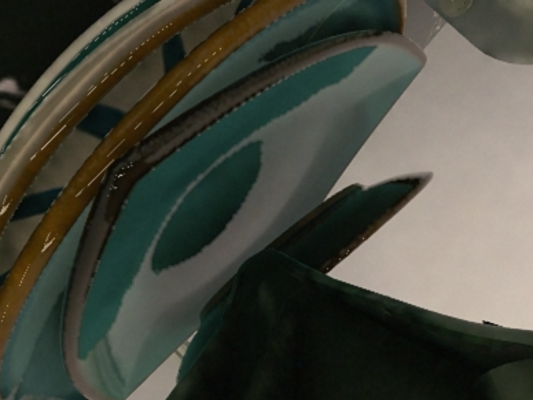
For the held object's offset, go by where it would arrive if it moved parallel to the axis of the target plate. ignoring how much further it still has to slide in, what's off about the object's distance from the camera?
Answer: it's too far
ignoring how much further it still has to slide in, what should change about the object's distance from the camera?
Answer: make it closer
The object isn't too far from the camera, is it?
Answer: Yes, it is.
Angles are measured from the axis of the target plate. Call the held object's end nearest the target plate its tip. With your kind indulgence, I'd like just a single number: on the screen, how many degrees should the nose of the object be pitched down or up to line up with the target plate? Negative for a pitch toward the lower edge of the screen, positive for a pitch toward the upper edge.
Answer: -5°
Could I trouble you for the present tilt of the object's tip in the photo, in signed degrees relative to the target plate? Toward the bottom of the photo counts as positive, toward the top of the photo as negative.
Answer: -5°
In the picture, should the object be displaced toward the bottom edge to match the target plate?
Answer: No
